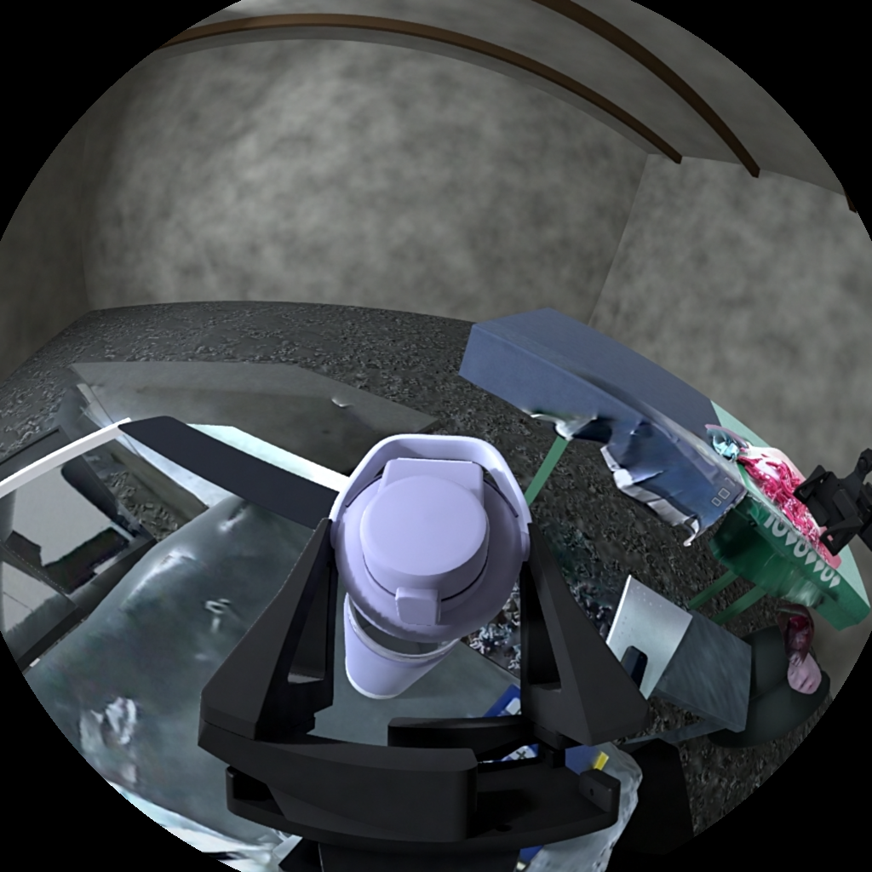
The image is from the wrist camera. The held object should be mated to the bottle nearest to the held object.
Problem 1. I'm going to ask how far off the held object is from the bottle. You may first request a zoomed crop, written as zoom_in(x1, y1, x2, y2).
zoom_in(260, 400, 570, 710)
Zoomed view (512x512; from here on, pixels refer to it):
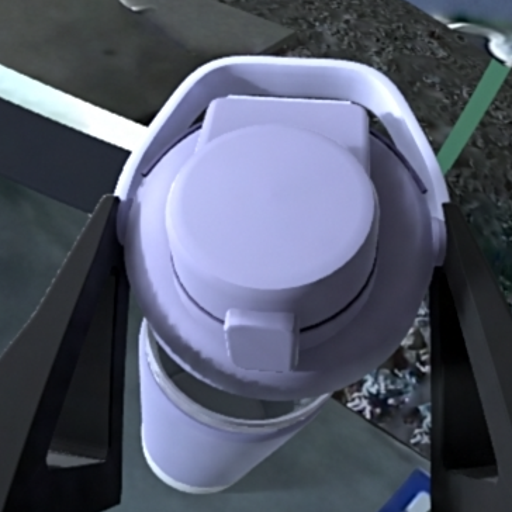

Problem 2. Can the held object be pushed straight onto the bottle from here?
Not yet. Tilt the held object's top 11.7° right and 5.2° away from the camera, pivoting on its lower end. Move the held object 0.7 mm left. Then push it straight on.
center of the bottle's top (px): (251, 325)
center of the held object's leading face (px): (280, 265)
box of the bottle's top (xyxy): [145, 238, 352, 427]
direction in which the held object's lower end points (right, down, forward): [0.00, 0.77, 0.64]
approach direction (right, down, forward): [-0.22, 0.76, 0.61]
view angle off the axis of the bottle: 24.7°
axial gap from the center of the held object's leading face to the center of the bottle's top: 39.6 mm
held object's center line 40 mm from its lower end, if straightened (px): (324, 163)
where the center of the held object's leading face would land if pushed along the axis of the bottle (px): (253, 326)
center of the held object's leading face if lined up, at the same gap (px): (277, 264)
